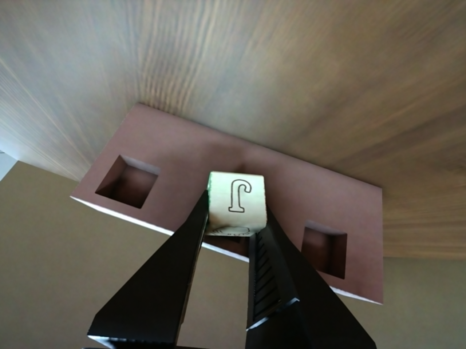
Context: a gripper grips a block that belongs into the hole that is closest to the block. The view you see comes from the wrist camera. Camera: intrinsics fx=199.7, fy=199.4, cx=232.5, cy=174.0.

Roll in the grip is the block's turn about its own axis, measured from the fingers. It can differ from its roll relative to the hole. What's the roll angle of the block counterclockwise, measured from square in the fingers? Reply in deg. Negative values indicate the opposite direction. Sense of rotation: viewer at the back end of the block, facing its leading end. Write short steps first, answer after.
Across its leading end, its midline runs from [205, 211] to [250, 214]
Square in the fingers, that would run from [205, 208] to [250, 216]
So it's rolled about 7° counterclockwise
=> 7
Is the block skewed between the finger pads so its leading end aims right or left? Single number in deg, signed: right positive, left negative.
0
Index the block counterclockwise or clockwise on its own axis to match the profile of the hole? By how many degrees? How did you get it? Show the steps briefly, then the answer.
Across its leading end, its midline runs from [205, 211] to [250, 214]
Matched to the hole, that would run from [206, 205] to [250, 220]
So it's rolled about 17° counterclockwise
=> 17 degrees clockwise
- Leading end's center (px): [228, 212]
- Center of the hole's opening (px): [227, 214]
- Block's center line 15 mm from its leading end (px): [233, 205]
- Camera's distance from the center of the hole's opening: 13.7 cm
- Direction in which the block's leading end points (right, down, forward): [-0.20, 0.45, 0.87]
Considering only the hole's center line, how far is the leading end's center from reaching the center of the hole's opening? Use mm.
Hard to tell when looking along the axis: probably 0 to 12 mm. A side view would help.
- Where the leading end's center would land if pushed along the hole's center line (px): [227, 214]
